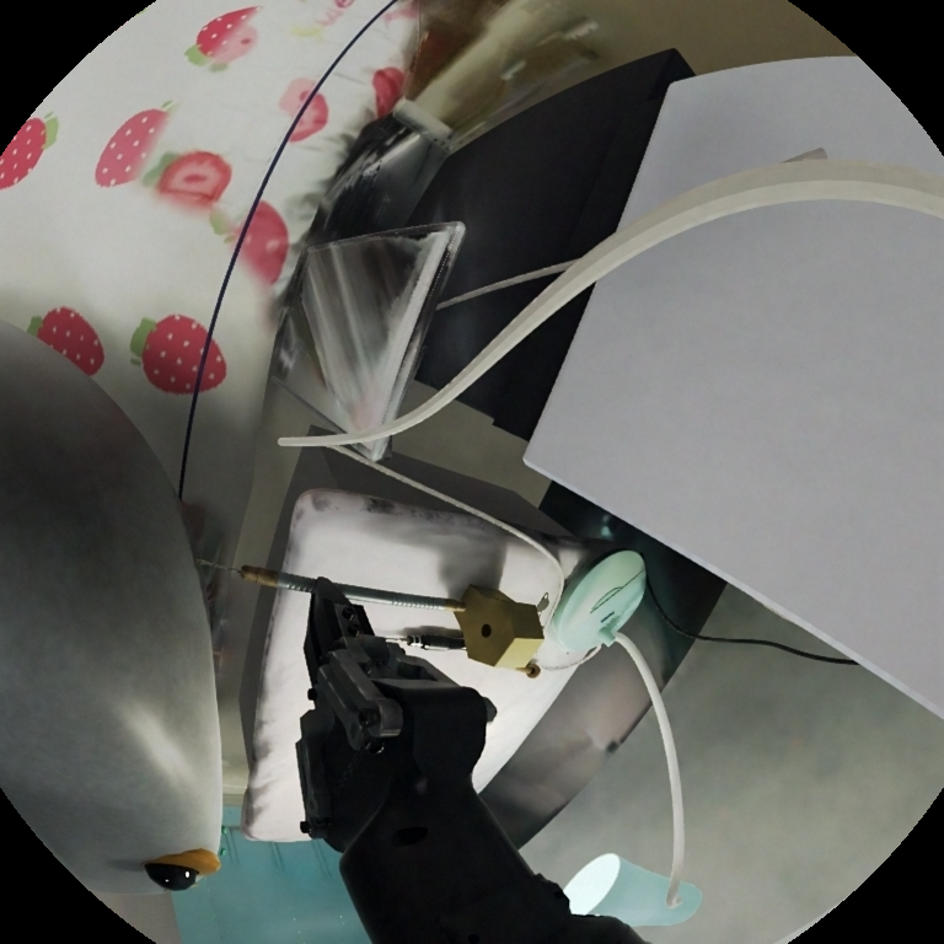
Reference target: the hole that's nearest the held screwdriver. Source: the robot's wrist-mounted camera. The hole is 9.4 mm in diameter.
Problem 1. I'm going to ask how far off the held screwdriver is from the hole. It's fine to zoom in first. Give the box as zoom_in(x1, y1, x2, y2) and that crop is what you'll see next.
zoom_in(390, 550, 520, 680)
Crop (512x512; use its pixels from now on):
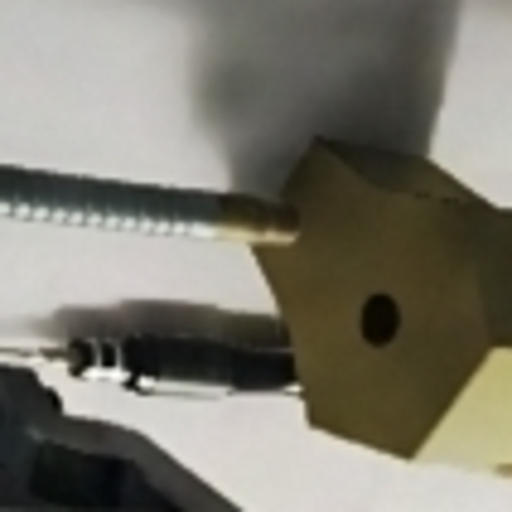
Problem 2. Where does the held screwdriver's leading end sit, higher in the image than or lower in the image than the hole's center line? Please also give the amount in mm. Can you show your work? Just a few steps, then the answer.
Leading end at (291, 223), hole at (379, 320)
Gap along the axis ≈ 19.0 mm
Pushed straight in, it lands at (373, 234)
Its miss has a component of 84.1 px toward the top of the picture
Scale that way ≈ 5.7 px/mm
Offset = 84.1 / 5.7 = 14.8 mm
So: Higher, 14.8 mm
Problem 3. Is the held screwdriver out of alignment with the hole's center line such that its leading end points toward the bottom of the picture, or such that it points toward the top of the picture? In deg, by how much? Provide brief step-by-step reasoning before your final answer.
Leading end at (291, 223)
50 mm back along its center line: (30, 194)
If it were straight, that would be at (36, 180)
The difference has a component of 15.2 px toward the bottom of the picture
At about 6.73 px/mm, that's 15.2 / 6.73 = 2.3 mm
Its rear end leans asin(2.3 / 50) = 3° that way, so its leading end points toward the top of the picture
So: Up, 3 degrees
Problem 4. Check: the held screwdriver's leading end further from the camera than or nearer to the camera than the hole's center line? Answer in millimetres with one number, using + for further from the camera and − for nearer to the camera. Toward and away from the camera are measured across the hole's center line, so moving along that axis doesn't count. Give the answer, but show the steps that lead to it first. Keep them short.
Leading end at (291, 223), hole at (379, 320)
Gap along the axis ≈ 19.0 mm
Pushed straight in, it lands at (373, 234)
Its miss has a component of 16.2 px further from the camera
Scale that way ≈ 4.09 px/mm
Offset = 16.2 / 4.09 = 4.0 mm
So: 4.0
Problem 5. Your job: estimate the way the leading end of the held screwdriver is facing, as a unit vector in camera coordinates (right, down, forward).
[0.75, 0.28, 0.60]
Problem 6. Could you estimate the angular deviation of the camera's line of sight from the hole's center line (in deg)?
45 degrees
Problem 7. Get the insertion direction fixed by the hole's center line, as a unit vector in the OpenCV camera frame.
[0.73, 0.33, 0.60]
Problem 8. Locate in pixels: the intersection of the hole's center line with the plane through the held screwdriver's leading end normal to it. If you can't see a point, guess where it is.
(296, 312)
